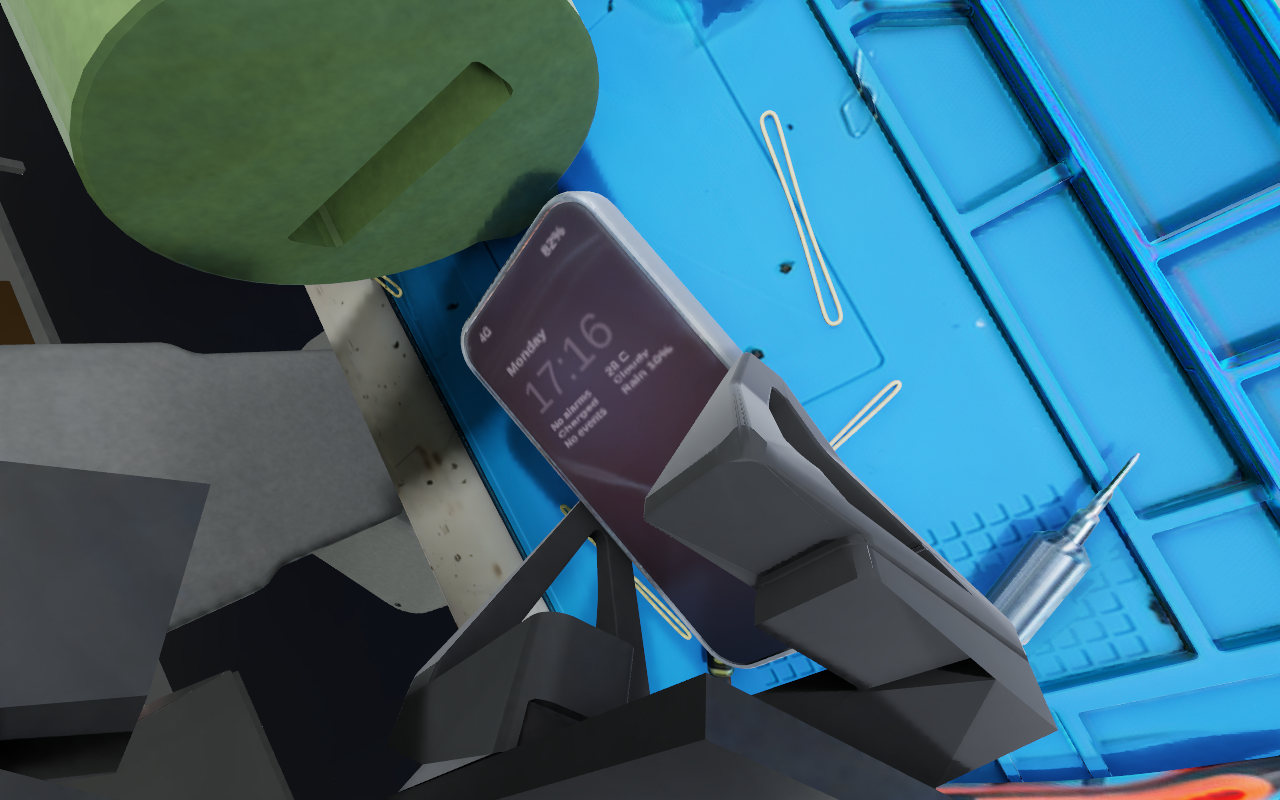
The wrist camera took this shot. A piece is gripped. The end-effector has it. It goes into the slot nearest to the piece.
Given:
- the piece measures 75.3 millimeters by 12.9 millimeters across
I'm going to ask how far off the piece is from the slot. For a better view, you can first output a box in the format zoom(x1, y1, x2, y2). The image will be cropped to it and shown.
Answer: zoom(110, 0, 890, 780)
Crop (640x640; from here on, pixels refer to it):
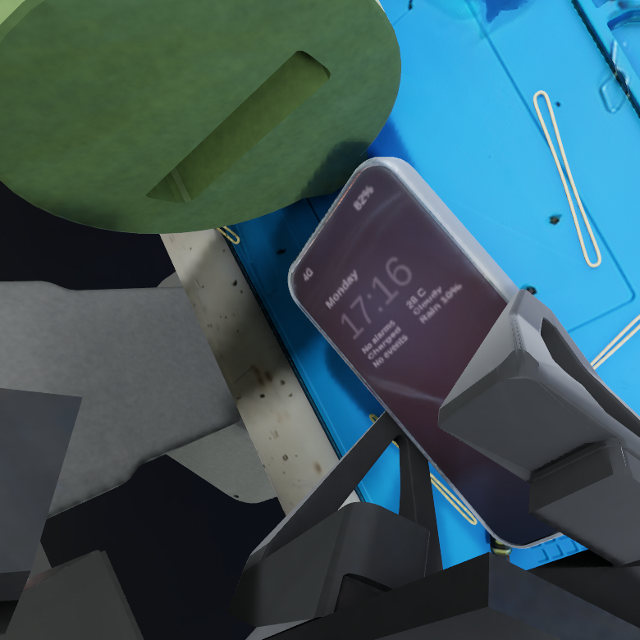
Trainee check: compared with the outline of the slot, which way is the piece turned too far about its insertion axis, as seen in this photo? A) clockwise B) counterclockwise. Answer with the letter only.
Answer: B
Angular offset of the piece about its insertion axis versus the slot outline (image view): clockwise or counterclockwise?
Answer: counterclockwise
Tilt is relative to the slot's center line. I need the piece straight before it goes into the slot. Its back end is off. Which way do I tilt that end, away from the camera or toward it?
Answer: Away from the camera.
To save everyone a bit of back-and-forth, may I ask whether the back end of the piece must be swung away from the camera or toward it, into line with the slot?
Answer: Away
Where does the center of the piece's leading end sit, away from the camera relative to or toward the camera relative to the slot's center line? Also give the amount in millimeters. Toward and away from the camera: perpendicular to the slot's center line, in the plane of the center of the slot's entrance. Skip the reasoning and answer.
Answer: 13.3 mm away
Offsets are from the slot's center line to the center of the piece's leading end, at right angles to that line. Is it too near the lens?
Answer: No
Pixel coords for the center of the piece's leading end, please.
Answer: (329, 218)
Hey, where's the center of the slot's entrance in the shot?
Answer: (235, 138)
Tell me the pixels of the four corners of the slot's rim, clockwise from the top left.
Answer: (143, 197), (300, 47), (334, 74), (187, 204)
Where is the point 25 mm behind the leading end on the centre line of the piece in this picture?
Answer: (371, 267)
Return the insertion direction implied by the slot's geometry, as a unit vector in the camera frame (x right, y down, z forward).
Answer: [-0.45, -0.89, 0.05]
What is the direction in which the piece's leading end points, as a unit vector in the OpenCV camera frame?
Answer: [-0.65, -0.76, 0.04]
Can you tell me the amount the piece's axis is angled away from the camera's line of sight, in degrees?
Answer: 68
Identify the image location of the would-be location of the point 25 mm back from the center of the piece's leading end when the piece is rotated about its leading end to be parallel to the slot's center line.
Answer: (357, 276)
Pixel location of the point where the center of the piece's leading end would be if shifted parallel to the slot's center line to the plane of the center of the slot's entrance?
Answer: (290, 140)
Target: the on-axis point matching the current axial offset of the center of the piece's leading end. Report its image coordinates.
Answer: (277, 224)
